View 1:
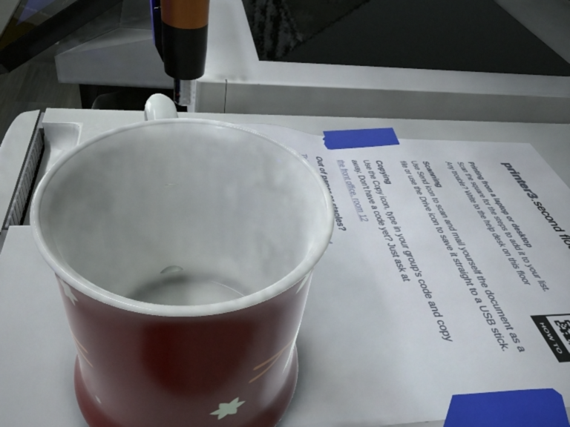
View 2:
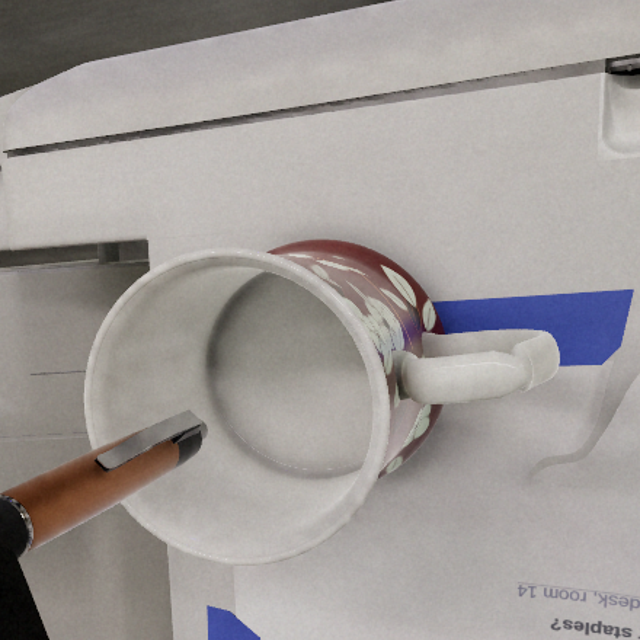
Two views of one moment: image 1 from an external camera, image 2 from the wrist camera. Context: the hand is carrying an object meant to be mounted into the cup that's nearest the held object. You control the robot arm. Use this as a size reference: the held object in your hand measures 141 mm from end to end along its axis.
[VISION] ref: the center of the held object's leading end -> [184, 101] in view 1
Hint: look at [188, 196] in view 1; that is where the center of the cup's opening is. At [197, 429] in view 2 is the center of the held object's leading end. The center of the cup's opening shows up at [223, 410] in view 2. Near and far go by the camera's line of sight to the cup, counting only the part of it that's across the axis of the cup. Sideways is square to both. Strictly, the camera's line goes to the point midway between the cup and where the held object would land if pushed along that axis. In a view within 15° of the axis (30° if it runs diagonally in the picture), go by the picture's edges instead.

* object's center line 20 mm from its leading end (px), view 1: [184, 33]
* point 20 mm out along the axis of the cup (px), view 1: [189, 143]
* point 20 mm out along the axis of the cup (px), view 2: [195, 425]
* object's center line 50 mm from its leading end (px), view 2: [101, 478]
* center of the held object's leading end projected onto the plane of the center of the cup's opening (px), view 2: [241, 406]
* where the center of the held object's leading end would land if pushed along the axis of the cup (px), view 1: [183, 185]
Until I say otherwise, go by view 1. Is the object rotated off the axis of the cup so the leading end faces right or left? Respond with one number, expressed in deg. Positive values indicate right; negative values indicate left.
0.2
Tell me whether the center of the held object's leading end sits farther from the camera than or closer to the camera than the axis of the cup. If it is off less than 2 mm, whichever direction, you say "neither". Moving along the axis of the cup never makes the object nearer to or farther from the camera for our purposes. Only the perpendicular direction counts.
farther
